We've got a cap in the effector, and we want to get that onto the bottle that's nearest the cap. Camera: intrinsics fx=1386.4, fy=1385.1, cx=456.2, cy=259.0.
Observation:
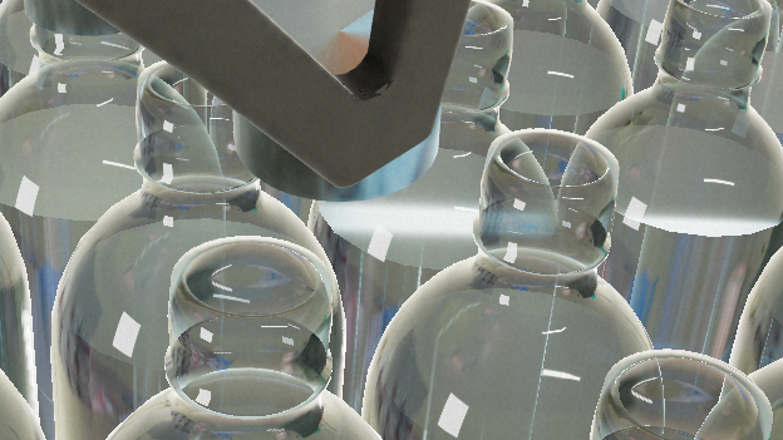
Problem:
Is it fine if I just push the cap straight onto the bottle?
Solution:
No. Tilt the cap's back end 2.2° right and 9.0° away from the camera, pivoting on its bottom. Move the cap 11 mm left and 10 mm away from the camera. Then slide it straight on.
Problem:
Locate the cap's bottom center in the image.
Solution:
[337, 137]
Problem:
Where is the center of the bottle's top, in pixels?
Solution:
[251, 277]
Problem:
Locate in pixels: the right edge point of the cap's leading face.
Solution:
[438, 139]
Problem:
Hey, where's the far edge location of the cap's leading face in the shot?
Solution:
[337, 78]
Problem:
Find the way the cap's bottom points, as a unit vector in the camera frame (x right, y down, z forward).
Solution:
[-0.08, 0.74, 0.66]
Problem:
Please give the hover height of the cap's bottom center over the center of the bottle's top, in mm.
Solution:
30 mm
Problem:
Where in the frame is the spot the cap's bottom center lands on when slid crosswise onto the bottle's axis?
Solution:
[257, 100]
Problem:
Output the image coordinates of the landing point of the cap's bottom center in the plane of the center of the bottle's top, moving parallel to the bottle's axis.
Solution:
[325, 317]
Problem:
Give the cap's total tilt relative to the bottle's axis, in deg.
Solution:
9.3°
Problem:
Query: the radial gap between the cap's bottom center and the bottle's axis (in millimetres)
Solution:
15 mm
